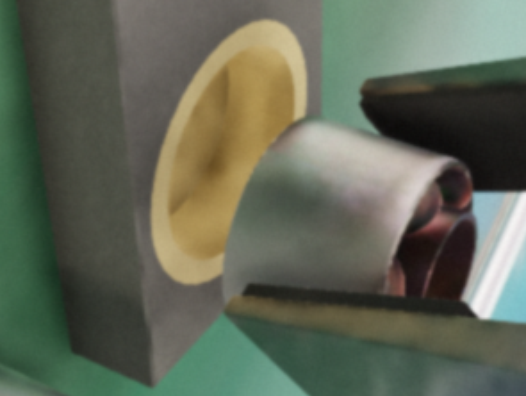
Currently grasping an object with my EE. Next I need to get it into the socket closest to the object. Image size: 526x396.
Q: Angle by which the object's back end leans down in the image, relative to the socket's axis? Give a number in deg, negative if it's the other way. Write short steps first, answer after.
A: Leading end at (283,220)
30 mm back along its center line: (416,268)
If it were straight, that would be at (416,270)
The difference has a component of 1.6 px up in the image
At about 5.21 px/mm, that's 1.6 / 5.21 = 0.3 mm
Its back end leans asin(0.3 / 30) = 1° that way, so its leading end points down in the image
Answer: -1
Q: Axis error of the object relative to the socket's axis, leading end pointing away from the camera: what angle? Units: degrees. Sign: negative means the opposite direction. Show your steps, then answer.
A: If it were straight, the object would be seen about 66° from end-on
It's seen about 65° from end-on
Its back end leans 66 - 65 = 1° closer to the camera, so its leading end points farther from the camera
Answer: 1
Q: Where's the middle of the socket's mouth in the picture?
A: (236,152)
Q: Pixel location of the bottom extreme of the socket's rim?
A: (195,259)
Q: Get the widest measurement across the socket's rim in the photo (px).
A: 226
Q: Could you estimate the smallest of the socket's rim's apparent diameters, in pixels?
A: 105
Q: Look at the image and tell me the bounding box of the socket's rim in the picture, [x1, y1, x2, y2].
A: [168, 44, 294, 259]
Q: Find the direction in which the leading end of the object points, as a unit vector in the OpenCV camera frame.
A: [-0.90, -0.26, 0.35]
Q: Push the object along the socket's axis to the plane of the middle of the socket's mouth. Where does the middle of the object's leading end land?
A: (224,198)
